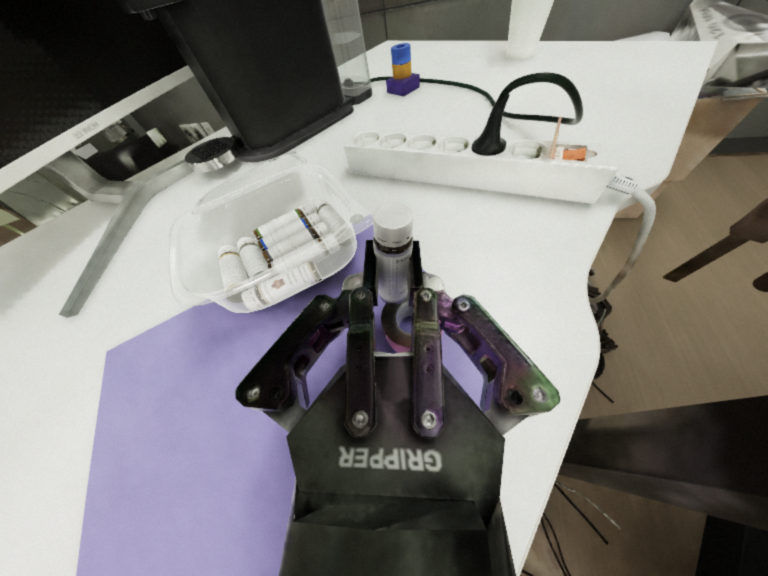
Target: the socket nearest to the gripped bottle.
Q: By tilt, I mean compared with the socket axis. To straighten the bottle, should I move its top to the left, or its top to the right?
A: Top to the left
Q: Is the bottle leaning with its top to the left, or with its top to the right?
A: Top to the right
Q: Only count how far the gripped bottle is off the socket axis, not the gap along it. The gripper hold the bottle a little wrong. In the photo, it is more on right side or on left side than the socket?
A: Left side
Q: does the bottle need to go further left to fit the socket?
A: no
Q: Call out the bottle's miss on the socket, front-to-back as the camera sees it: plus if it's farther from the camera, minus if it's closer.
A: +15.8 mm
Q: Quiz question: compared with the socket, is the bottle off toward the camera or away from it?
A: Away from it
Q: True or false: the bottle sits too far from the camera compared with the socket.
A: True
